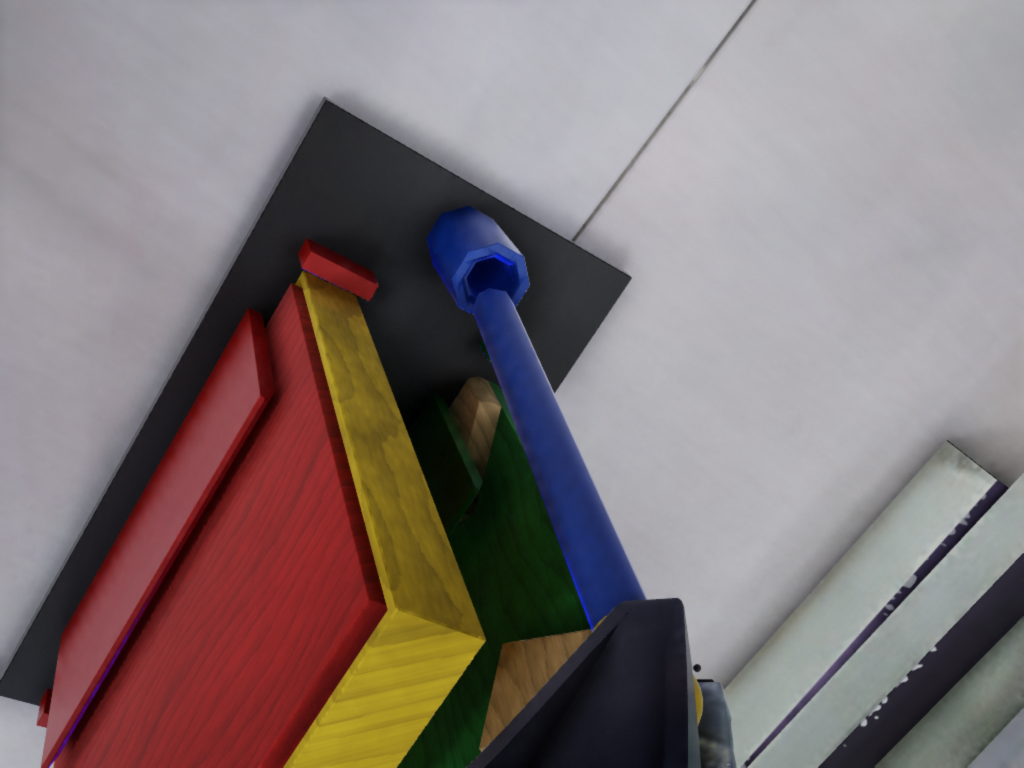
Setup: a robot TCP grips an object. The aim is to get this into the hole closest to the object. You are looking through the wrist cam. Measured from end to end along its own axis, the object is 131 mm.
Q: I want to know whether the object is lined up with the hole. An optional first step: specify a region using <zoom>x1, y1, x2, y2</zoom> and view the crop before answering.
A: <zoom>430, 230, 560, 360</zoom>
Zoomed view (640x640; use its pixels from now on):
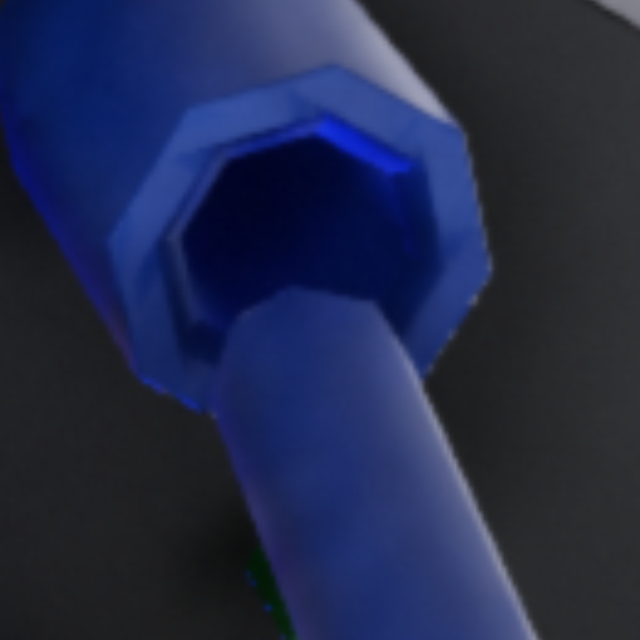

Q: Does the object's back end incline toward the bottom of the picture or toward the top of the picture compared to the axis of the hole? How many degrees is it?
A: 4° down

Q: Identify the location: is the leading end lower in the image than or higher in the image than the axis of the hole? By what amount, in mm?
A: 3.2 mm lower

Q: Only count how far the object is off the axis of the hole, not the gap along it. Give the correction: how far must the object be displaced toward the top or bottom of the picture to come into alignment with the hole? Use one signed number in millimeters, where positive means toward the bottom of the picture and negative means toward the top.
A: -3.2 mm

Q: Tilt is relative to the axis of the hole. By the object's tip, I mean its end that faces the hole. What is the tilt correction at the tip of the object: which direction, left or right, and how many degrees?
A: Left, 4°

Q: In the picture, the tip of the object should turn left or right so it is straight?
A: left

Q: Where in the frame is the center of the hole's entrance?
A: (301,257)

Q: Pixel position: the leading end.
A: (298,353)

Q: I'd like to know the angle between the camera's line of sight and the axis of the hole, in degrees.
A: 25

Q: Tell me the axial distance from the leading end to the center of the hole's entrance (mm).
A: 3.9

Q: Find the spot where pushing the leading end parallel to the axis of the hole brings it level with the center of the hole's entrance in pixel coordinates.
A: (278,323)
